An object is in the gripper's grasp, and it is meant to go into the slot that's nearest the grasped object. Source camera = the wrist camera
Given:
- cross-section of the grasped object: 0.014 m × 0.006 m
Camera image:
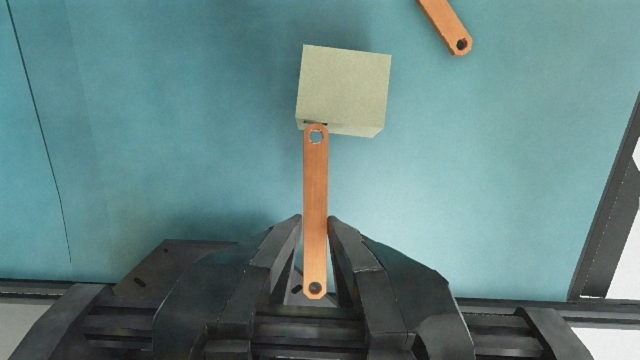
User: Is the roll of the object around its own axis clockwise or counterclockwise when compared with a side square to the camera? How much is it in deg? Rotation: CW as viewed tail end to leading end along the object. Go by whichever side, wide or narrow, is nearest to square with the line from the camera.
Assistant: Clockwise, 1°
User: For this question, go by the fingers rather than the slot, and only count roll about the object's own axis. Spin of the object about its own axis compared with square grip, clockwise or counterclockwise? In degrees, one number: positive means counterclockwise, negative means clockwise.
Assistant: -3
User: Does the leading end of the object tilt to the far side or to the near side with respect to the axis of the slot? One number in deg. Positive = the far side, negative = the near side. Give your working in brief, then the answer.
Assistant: If it were straight, the object would be seen about 77° from end-on
It's seen about 85° from end-on
Its tail end leans 85 - 77 = 8° to the far side, so its leading end points to the near side
So: -8
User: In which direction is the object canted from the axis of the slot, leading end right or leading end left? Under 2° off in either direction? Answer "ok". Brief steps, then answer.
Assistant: Leading end at (315, 123)
50 mm back along its center line: (315, 210)
If it were straight, that would be at (305, 211)
The difference has a component of 9.3 px right
At about 1.74 px/mm, that's 9.3 / 1.74 = 5.3 mm
Its tail end leans asin(5.3 / 50) = 6° that way, so its leading end points left
So: Left
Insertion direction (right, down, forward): [0.11, -0.99, 0.03]
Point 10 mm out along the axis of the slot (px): (313, 139)
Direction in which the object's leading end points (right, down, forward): [0.01, -0.99, -0.12]
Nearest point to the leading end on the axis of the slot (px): (314, 127)
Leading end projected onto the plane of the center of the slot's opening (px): (316, 119)
